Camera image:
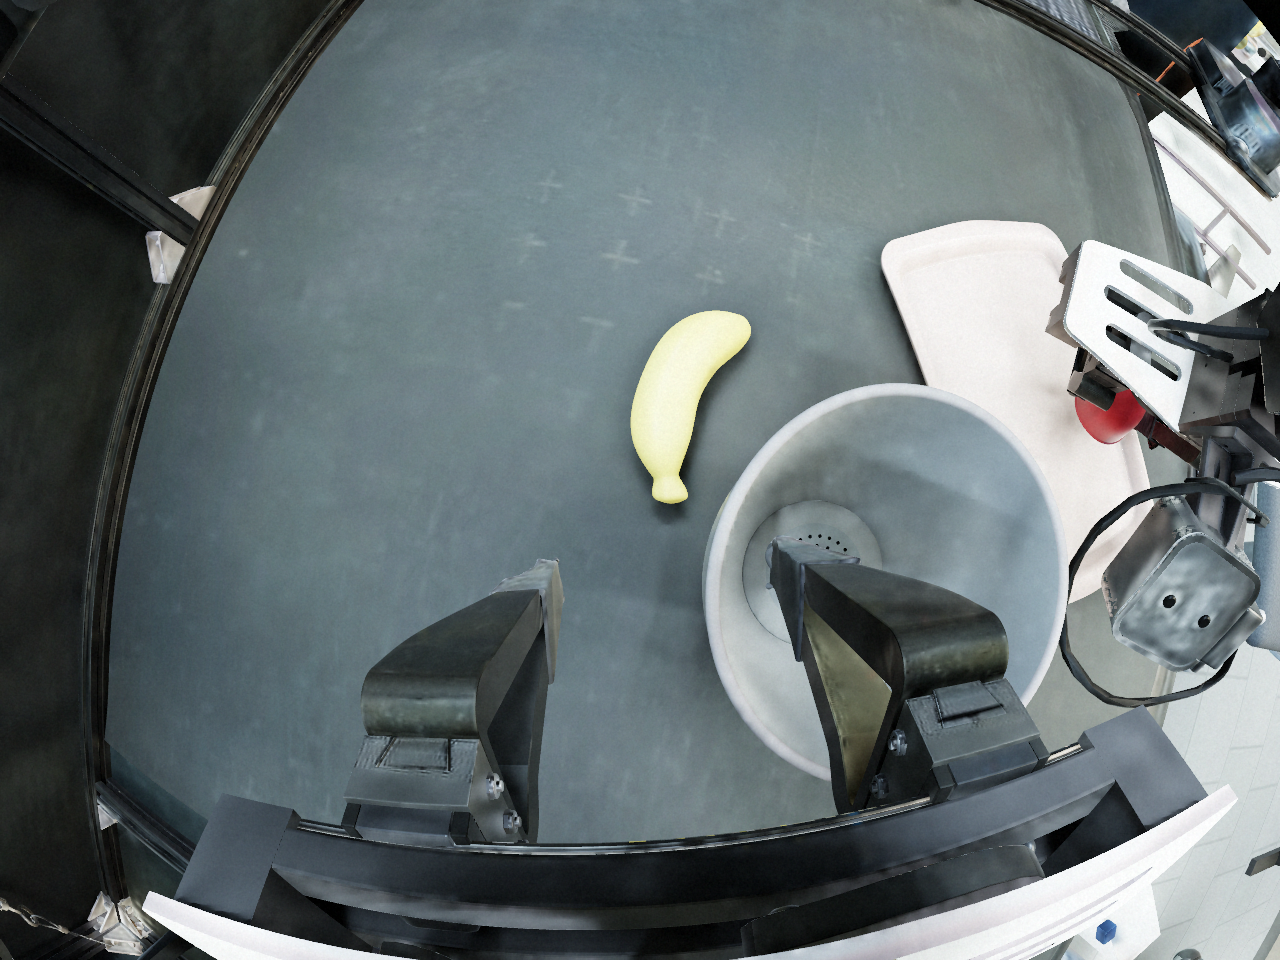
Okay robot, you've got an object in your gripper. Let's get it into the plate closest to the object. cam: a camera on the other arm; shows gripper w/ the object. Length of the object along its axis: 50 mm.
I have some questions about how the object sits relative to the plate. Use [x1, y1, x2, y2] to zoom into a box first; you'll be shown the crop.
[660, 160, 1280, 780]
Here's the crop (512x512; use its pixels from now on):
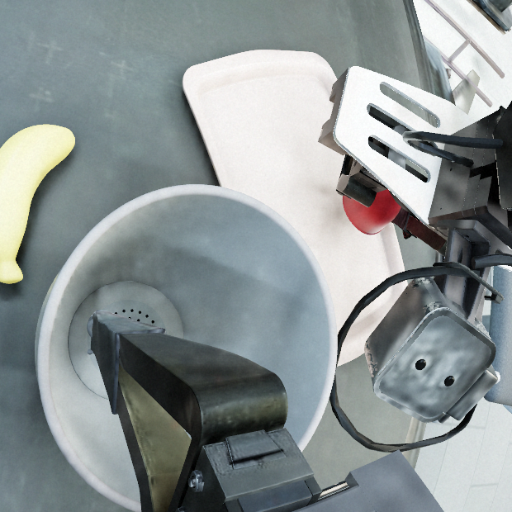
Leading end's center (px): (364, 205)
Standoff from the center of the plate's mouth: 11.8 mm
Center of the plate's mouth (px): (319, 196)
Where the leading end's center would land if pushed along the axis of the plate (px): (353, 209)
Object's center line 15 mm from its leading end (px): (374, 197)
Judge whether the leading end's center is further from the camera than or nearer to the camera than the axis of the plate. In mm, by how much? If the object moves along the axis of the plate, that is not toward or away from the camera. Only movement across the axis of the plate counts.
30.9 mm further
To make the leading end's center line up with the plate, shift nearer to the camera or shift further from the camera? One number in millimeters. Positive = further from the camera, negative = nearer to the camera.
-30.9
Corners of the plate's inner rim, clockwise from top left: (185, 75), (325, 57), (410, 305), (283, 376)
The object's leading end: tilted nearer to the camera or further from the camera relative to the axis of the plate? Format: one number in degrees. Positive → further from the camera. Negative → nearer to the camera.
10.6
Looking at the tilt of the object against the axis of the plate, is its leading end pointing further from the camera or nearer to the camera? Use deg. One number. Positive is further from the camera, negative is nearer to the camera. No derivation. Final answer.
10.6
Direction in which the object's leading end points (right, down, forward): [0.25, 0.23, 0.94]
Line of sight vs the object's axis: 38.3 deg
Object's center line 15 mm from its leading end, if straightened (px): (378, 200)
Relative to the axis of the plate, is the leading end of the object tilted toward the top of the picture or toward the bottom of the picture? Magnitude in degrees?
9.9 deg down
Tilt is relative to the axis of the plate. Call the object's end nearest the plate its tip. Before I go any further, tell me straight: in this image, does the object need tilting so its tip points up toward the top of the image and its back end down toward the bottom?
Yes
